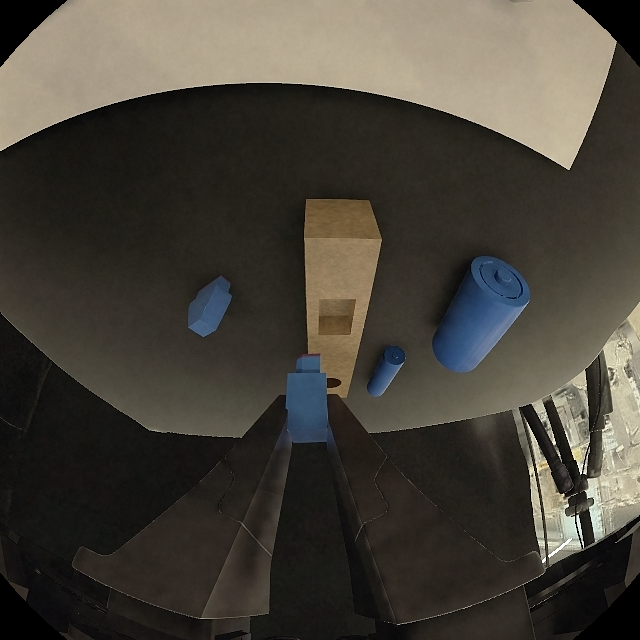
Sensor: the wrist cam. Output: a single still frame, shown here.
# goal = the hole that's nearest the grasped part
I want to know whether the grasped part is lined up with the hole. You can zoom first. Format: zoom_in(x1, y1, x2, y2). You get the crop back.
zoom_in(200, 270, 400, 470)
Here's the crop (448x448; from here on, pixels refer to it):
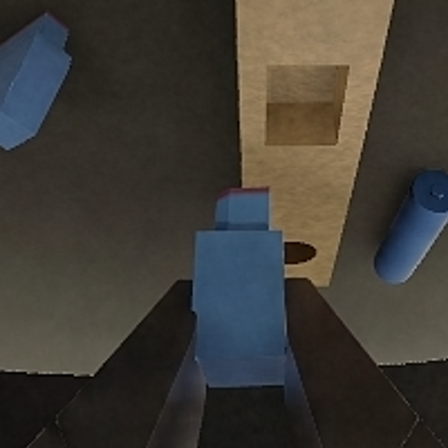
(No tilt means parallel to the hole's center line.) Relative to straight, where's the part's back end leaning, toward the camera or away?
It's leaning away from the camera.
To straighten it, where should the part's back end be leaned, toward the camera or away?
It should be leaned toward the camera.
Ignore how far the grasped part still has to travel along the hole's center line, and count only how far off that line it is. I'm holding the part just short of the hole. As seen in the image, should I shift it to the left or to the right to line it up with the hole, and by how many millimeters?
To the right, 10.4 mm
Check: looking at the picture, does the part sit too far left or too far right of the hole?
Too far left
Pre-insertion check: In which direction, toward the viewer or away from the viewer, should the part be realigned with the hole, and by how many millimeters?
Toward the viewer, 2.6 mm
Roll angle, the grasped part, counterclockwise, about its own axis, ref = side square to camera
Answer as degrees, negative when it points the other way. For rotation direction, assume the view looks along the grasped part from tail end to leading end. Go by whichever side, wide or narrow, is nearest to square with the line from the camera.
4
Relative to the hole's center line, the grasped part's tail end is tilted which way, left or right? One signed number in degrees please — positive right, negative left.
-1
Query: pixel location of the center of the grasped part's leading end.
(245, 211)
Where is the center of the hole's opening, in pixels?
(304, 108)
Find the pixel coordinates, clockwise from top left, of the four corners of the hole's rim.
(266, 65), (350, 65), (336, 145), (264, 146)
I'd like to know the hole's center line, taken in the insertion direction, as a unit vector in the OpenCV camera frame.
[-0.01, -0.78, 0.62]
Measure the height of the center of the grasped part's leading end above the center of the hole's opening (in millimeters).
19.1 mm
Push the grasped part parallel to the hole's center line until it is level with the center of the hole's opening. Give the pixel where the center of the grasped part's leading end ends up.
(246, 119)
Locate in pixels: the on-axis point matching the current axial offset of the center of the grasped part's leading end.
(310, 202)
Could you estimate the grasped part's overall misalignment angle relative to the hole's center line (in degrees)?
3 degrees
